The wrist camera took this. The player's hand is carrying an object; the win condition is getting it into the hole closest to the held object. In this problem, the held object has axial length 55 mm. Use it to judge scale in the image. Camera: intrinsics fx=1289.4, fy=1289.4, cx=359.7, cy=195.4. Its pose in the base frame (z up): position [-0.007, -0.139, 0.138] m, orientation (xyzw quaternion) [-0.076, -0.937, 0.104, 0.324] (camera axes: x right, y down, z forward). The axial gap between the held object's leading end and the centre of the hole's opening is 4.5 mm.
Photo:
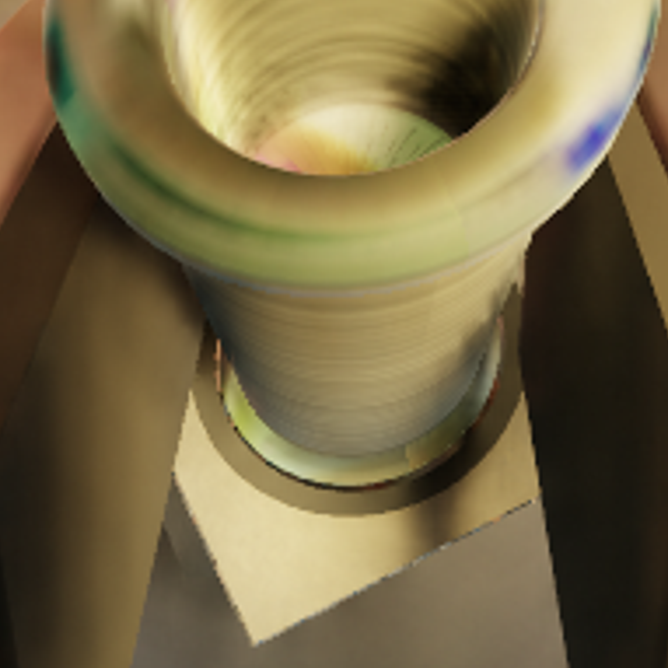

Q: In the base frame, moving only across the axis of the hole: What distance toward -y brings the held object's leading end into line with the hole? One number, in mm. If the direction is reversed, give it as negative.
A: 0

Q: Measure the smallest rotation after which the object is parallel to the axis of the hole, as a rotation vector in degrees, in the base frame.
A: [-7, -3, 5]

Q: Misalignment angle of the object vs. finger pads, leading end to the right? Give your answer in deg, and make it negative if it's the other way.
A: 1

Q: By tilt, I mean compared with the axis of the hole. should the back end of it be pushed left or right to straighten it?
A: right

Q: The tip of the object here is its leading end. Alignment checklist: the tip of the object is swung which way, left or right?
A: right

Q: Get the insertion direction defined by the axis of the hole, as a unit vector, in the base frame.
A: [-0.55, 0.00, -0.83]

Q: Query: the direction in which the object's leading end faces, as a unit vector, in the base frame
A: [-0.60, 0.15, -0.79]

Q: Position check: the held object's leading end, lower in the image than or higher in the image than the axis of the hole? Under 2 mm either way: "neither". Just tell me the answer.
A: neither

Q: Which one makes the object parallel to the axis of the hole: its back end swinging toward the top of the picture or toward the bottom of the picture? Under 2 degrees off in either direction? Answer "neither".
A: down

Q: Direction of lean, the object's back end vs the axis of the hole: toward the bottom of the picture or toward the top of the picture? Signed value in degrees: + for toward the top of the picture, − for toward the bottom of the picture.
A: 8

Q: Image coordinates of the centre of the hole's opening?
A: (361,352)

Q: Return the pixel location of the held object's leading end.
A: (358,350)

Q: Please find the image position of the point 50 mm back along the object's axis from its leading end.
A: (317,101)

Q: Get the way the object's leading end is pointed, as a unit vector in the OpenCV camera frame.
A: [0.03, 0.29, 0.96]

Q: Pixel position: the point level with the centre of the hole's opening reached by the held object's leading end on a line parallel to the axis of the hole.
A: (355,352)
